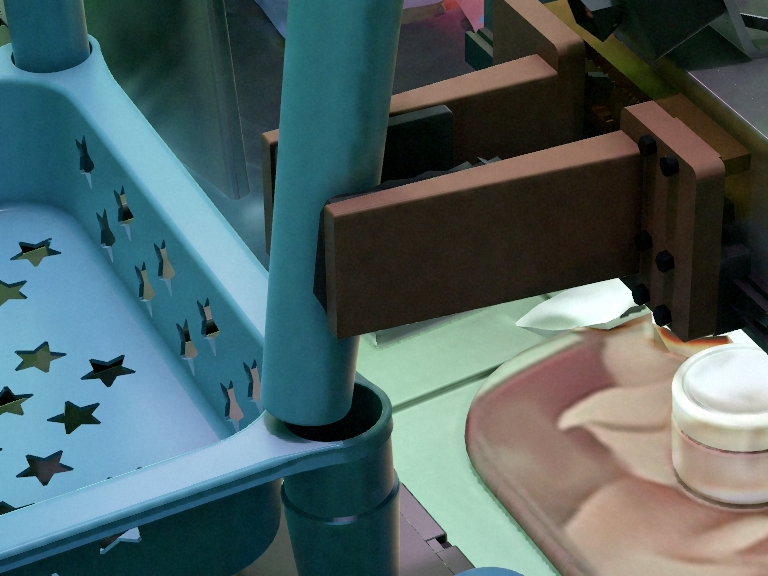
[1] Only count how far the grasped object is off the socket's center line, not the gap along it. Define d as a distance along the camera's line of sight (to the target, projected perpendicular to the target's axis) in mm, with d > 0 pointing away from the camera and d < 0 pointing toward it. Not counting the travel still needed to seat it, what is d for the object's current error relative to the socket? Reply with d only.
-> -1.1
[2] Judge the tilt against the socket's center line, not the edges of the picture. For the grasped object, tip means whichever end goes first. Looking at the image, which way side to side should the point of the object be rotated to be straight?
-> Right
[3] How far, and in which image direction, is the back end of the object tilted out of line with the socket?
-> 10.2° to the right
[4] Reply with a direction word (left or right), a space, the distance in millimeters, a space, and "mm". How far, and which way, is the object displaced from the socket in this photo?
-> left 5.0 mm
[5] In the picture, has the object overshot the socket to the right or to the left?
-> It has overshot to the left.
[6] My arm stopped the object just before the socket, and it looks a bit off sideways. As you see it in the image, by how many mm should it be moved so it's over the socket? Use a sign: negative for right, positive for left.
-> -5.0 mm
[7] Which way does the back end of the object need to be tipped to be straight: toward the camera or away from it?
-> The back end needs to be tipped toward the camera.
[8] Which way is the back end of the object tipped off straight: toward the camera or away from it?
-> The back end is tipped away from the camera.
